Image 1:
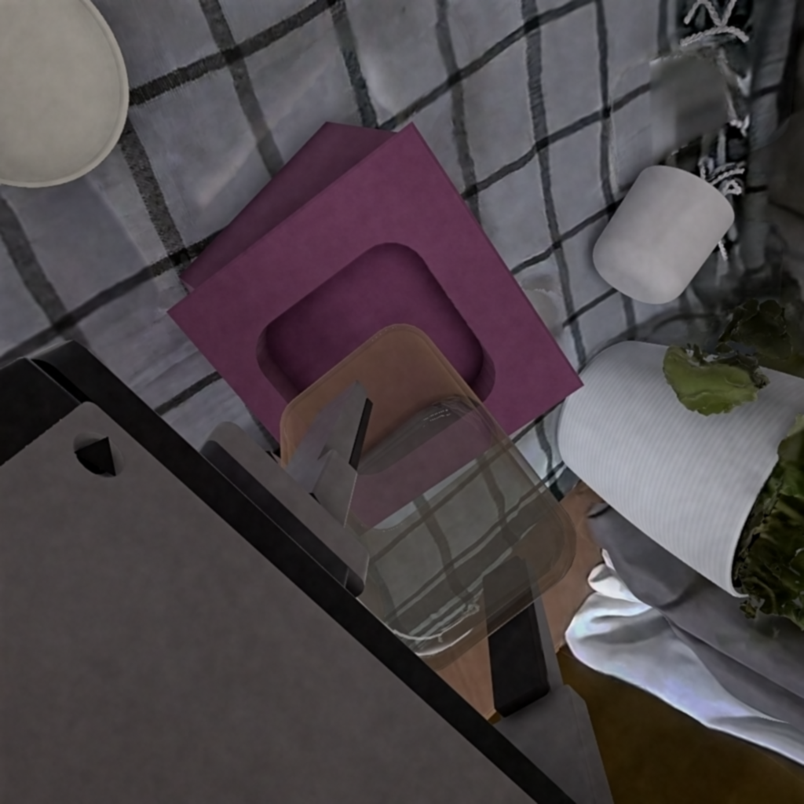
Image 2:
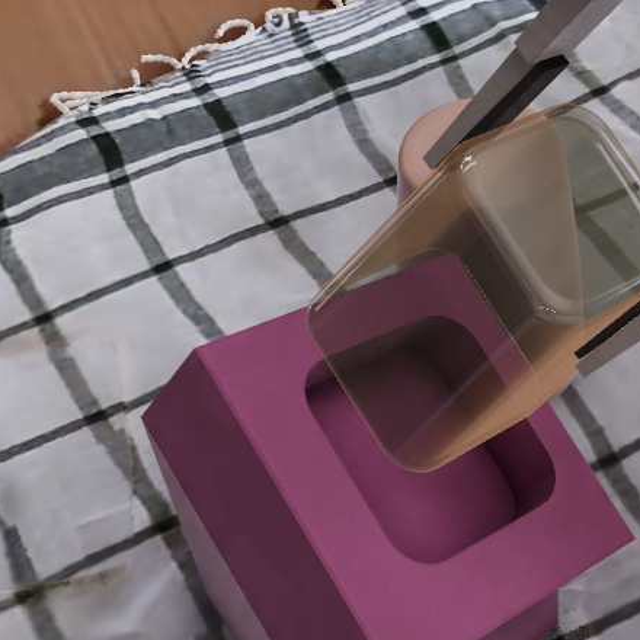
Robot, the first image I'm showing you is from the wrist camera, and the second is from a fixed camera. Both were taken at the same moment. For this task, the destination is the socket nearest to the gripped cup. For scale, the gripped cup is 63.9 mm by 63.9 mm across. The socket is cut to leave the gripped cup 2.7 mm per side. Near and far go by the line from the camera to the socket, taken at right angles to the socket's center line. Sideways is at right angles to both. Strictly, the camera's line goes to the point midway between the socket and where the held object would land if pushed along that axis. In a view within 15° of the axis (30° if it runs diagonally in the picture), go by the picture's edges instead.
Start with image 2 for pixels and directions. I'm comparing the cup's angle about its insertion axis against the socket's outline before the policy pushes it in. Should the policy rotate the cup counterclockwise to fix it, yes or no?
No.
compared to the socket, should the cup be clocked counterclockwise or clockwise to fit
clockwise
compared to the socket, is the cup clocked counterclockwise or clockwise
counterclockwise
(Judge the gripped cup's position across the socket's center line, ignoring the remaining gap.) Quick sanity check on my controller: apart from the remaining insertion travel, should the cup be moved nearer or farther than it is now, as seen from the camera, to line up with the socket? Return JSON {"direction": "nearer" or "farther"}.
{"direction": "nearer"}
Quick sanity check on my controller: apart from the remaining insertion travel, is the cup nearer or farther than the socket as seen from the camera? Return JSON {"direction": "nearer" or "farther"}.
{"direction": "farther"}
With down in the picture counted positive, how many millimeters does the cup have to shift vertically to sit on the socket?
19.2 mm
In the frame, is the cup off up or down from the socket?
up
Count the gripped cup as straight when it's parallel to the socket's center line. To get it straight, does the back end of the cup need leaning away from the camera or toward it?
Away from the camera
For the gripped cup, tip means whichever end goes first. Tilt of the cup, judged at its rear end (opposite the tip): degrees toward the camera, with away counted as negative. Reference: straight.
6°
